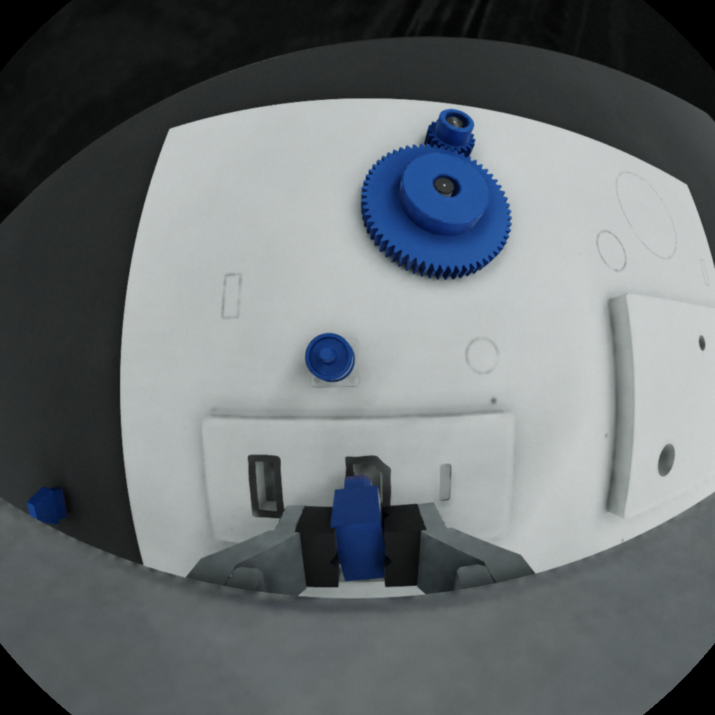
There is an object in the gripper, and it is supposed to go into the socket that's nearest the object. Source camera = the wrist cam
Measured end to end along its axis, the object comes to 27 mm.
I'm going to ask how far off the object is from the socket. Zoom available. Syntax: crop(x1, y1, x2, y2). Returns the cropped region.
crop(300, 410, 470, 580)
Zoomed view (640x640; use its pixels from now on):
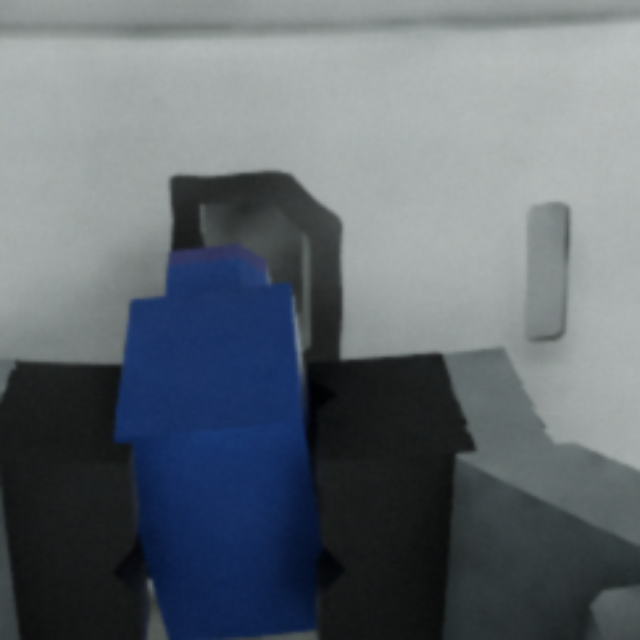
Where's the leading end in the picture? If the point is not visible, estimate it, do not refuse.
[229, 326]
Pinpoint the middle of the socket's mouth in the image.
[256, 296]
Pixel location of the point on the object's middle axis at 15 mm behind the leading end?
[230, 436]
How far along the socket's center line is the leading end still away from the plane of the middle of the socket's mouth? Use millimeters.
8.6 mm
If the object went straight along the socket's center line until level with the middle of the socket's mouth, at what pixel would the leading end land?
[229, 295]
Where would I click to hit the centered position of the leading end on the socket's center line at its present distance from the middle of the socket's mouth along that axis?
[258, 327]
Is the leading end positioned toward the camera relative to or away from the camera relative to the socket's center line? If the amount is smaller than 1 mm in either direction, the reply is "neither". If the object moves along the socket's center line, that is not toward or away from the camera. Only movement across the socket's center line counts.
neither
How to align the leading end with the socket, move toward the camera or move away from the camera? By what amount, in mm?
away, 0.2 mm
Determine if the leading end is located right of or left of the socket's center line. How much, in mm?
left, 2.5 mm
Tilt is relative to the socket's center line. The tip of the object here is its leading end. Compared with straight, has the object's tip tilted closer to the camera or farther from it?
Closer to the camera.
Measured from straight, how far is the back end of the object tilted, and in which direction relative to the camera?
15°, away from the camera
